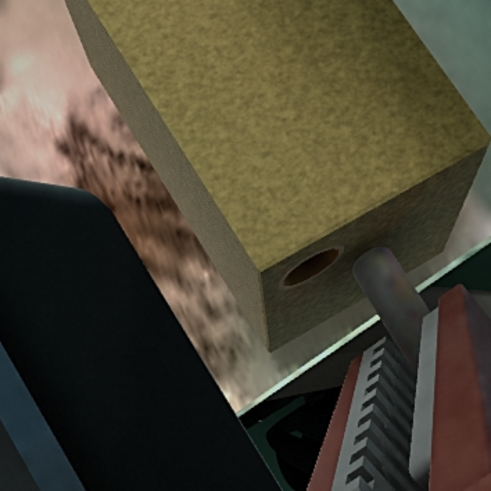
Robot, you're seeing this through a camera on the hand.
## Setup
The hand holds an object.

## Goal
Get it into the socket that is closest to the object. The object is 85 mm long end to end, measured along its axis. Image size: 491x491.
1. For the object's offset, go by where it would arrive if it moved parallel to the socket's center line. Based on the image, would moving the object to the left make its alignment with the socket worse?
No

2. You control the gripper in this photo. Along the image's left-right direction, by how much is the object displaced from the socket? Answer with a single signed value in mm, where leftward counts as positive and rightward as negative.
-7.4 mm

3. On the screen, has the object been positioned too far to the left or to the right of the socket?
It has been positioned too far to the right.

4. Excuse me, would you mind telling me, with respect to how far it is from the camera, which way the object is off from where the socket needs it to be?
Too far from the camera
